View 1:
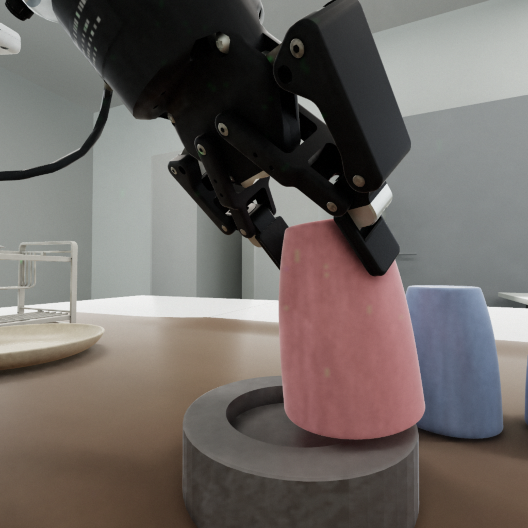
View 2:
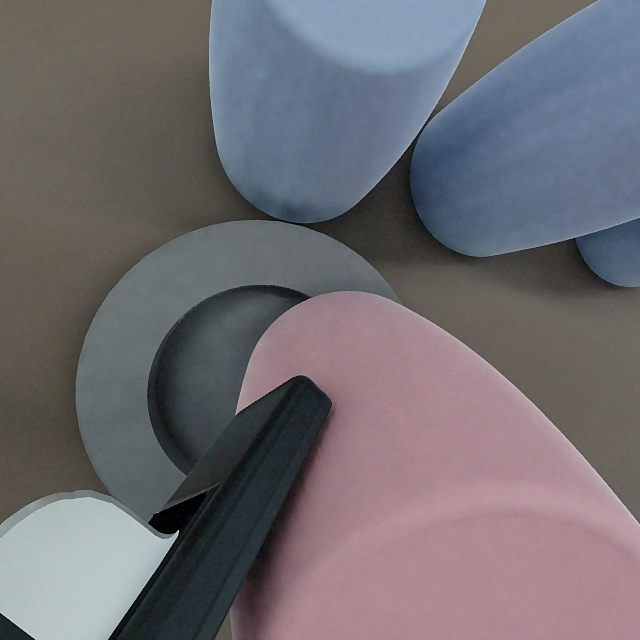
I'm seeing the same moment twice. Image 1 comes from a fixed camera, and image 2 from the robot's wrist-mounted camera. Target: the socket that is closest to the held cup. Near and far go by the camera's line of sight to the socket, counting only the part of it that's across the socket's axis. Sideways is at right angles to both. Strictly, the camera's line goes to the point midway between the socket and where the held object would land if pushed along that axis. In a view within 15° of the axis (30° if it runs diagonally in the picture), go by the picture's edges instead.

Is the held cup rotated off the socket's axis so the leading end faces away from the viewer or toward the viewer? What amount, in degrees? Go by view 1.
4 deg away
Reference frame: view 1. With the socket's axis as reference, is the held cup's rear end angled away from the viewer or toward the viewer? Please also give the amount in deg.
4 deg toward
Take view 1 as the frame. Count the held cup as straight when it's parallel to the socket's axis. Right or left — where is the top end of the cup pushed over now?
It is pushed over to the left.
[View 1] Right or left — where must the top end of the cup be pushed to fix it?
It must be pushed to the right.
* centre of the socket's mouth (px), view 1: [296, 409]
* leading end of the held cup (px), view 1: [351, 402]
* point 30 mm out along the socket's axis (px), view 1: [296, 359]
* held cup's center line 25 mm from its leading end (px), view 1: [346, 359]
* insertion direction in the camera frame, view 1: [0.00, 1.00, -0.02]
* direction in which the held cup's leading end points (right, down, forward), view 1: [0.12, 0.99, 0.02]
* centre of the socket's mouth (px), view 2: [262, 393]
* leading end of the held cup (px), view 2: [346, 392]
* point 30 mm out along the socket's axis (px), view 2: [266, 420]
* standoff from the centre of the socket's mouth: 6.6 mm
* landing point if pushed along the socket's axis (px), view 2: [342, 387]
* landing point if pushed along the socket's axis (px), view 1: [351, 413]
